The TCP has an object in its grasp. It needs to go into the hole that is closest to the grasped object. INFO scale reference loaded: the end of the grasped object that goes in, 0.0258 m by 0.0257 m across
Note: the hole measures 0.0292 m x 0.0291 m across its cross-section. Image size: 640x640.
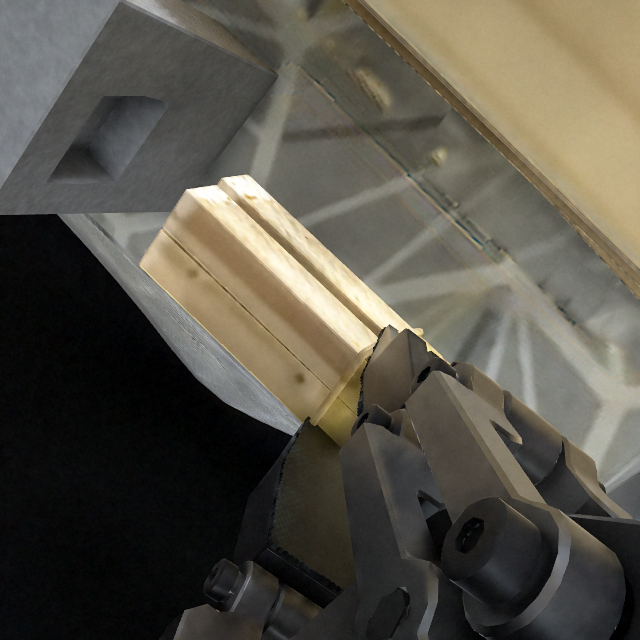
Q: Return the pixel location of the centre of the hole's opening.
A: (111, 140)
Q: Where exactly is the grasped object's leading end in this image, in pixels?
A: (192, 216)
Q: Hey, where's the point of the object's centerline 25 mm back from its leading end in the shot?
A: (266, 286)
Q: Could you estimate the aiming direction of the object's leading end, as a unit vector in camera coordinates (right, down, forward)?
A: [-0.72, -0.68, 0.12]
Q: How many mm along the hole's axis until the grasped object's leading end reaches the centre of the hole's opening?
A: 32.5 mm
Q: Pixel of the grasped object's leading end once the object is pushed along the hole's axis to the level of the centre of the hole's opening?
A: (101, 129)
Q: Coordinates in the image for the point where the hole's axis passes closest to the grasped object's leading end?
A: (199, 224)
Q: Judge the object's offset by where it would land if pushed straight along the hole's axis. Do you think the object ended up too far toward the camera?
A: Yes
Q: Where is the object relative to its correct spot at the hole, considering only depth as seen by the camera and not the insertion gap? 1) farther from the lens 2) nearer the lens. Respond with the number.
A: 2
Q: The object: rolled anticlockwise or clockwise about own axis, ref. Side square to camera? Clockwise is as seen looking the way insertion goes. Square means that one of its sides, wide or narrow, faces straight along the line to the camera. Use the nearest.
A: anticlockwise
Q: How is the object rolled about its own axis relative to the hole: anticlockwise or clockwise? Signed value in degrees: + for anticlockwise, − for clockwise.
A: 8
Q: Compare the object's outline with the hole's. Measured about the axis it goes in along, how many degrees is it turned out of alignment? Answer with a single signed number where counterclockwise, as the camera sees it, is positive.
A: +8 degrees
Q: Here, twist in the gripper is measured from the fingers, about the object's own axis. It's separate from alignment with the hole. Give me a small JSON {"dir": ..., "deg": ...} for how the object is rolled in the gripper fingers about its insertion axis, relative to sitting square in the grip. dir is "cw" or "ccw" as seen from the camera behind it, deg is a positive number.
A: {"dir": "ccw", "deg": 7}
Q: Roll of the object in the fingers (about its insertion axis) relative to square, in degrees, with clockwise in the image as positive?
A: -7°
